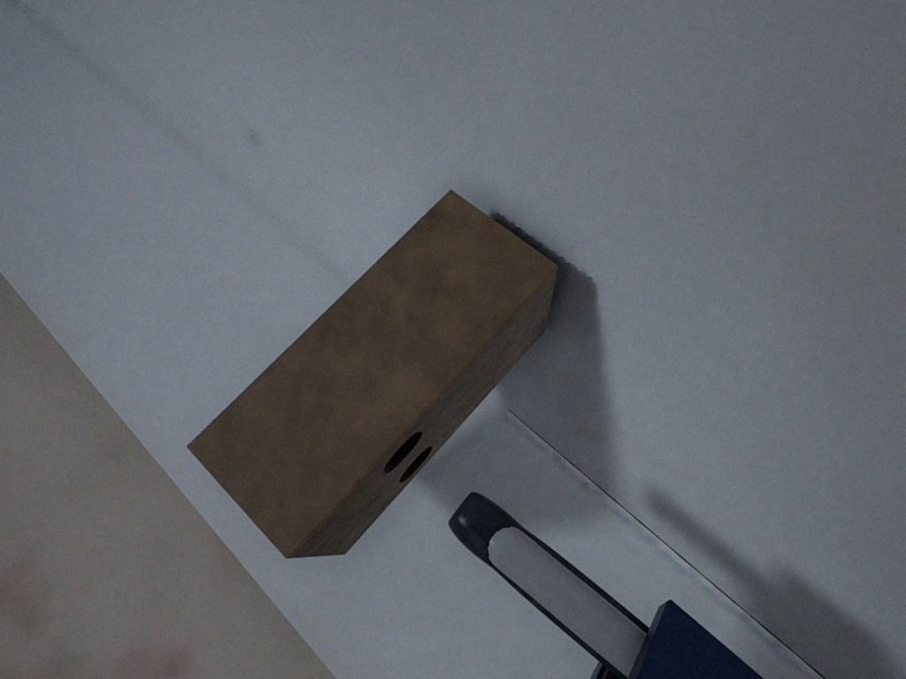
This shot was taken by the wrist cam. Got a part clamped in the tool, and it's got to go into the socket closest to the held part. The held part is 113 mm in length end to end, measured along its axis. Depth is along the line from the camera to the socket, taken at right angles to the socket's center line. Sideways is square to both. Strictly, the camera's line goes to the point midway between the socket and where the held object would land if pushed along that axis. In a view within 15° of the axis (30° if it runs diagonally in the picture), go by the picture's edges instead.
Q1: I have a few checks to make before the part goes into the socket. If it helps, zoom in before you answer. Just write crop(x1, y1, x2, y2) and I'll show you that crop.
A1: crop(330, 350, 650, 670)
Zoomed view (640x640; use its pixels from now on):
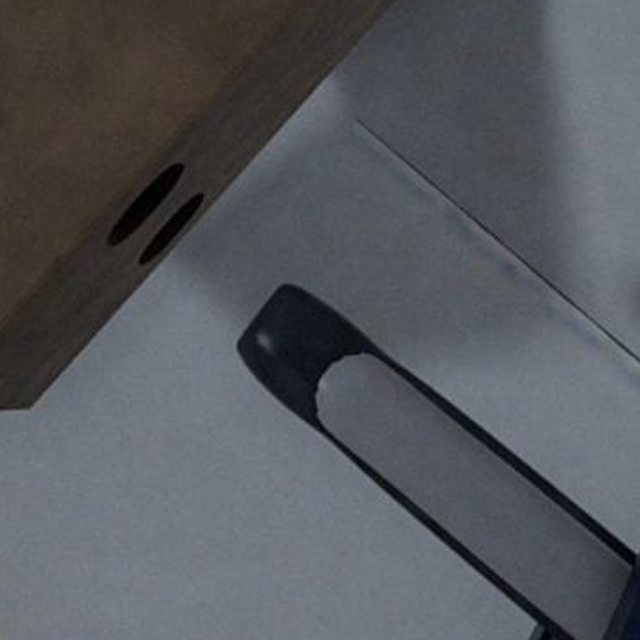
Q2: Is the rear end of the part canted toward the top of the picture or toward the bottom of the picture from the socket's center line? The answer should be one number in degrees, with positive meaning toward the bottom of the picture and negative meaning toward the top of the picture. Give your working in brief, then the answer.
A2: Leading end at (259, 313)
30 mm back along its center line: (503, 518)
If it were straight, that would be at (494, 535)
The difference has a component of 18.5 px toward the top of the picture
At about 10.81 px/mm, that's 18.5 / 10.81 = 1.7 mm
Its rear end leans asin(1.7 / 30) = 3° that way, so its leading end points toward the bottom of the picture
=> -3
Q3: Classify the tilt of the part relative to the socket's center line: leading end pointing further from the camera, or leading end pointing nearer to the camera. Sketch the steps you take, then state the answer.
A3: Leading end at (259, 313)
30 mm back along its center line: (503, 518)
If it were straight, that would be at (494, 535)
The difference has a component of 2.2 px further from the camera
At about 1.91 px/mm, that's 2.2 / 1.91 = 1.2 mm
Its rear end leans asin(1.2 / 30) = 2° that way, so its leading end points nearer to the camera
=> Nearer
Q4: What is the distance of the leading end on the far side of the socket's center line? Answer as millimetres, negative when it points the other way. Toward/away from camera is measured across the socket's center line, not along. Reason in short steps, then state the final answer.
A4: Leading end at (259, 313), socket at (146, 204)
Gap along the axis ≈ 16.4 mm
Pushed straight in, it lands at (145, 206)
Its miss has a component of 0.8 px further from the camera
Scale that way ≈ 2.16 px/mm
Offset = 0.8 / 2.16 = 0.4 mm
=> 0.4
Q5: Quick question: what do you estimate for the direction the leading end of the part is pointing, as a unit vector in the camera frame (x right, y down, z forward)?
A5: [-0.78, -0.58, 0.25]
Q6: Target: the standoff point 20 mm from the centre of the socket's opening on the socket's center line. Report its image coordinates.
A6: (286, 336)
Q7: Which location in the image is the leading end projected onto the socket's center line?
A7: (260, 311)
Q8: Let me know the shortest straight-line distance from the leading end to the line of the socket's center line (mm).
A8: 0.4
